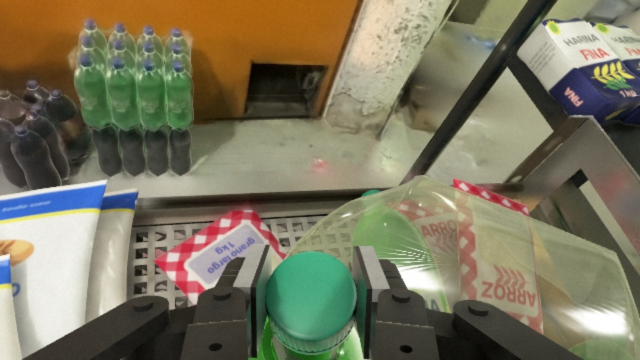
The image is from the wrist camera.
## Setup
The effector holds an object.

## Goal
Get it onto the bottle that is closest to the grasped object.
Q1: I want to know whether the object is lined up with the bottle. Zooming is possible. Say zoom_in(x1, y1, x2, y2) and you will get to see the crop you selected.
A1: zoom_in(240, 220, 380, 360)
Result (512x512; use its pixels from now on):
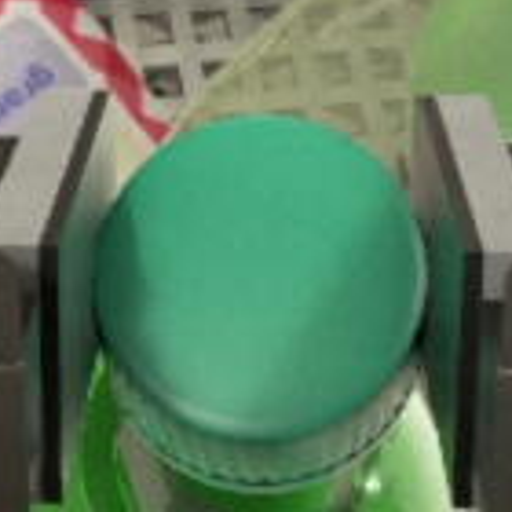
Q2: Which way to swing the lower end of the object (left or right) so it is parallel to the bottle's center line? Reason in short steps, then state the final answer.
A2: Lower end at (264, 323)
10 mm back along its center line: (261, 288)
If it were straight, that would be at (289, 284)
The difference has a component of 26.3 px left
At about 10.58 px/mm, that's 26.3 / 10.58 = 2.5 mm
Its tail end leans asin(2.5 / 10) = 14° that way, so its lower end points right
So: Left
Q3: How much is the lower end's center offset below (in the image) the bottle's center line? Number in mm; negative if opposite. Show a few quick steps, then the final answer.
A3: Lower end at (264, 323), bottle at (266, 405)
Gap along the axis ≈ 8.1 mm
Pushed straight on, it lands at (246, 351)
Its miss has a component of 52.2 px up in the image
Scale that way ≈ 9.95 px/mm
Offset = 52.2 / 9.95 = 5.2 mm
So: -5.2
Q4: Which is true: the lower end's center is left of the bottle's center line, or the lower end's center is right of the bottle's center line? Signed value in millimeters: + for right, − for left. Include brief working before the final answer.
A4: Lower end at (264, 323), bottle at (266, 405)
Gap along the axis ≈ 8.1 mm
Pushed straight on, it lands at (246, 351)
Its miss has a component of 21.3 px left
Scale that way ≈ 9.72 px/mm
Offset = 21.3 / 9.72 = 2.2 mm
So: -2.2
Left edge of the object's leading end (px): (103, 321)
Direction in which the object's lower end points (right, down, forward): [0.01, 0.57, 0.82]
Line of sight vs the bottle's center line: 22°
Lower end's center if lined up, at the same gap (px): (286, 379)
